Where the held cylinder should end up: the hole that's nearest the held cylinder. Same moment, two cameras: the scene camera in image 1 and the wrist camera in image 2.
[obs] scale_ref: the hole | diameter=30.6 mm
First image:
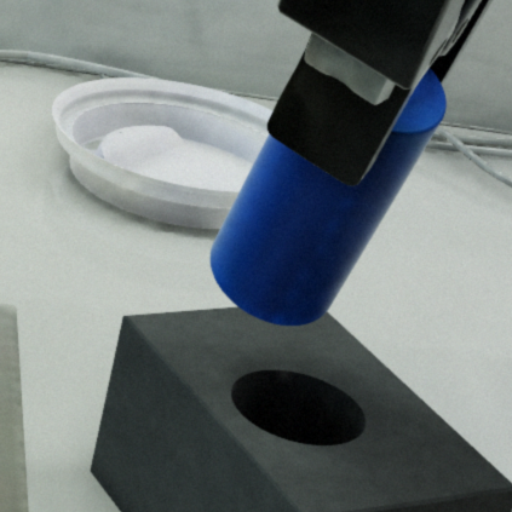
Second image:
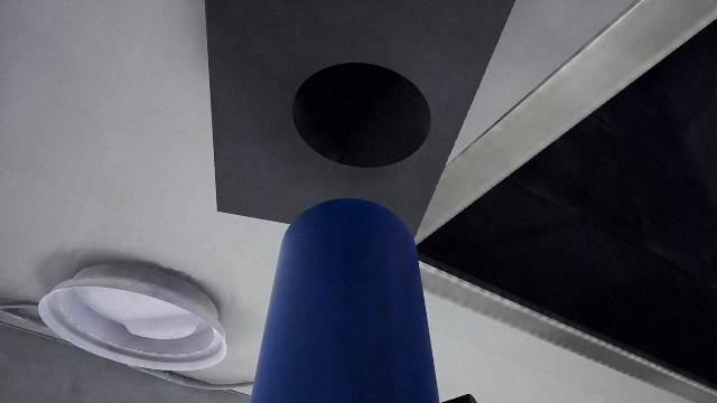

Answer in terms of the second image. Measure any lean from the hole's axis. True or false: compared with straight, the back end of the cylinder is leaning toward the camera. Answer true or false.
true
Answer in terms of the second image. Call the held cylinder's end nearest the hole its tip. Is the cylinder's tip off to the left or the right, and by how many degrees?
The left, 3.7°
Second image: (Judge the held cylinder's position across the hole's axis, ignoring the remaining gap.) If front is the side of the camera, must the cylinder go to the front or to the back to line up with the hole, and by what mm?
To the front, 18 mm.
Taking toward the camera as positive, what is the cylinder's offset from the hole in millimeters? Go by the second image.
-18 mm
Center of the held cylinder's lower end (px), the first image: [271, 274]
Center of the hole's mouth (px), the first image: [298, 406]
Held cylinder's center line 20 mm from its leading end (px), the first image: [304, 215]
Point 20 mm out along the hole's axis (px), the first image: [319, 328]
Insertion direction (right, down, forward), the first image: [-0.18, 0.90, 0.40]
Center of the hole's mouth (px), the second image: [360, 120]
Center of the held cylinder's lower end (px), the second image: [348, 256]
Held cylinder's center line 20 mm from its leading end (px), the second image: [347, 319]
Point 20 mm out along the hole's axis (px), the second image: [350, 189]
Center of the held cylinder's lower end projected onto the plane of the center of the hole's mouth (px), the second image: [359, 174]
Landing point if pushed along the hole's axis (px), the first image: [248, 365]
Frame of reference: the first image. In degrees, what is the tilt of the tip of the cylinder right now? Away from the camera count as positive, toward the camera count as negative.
+18.6°
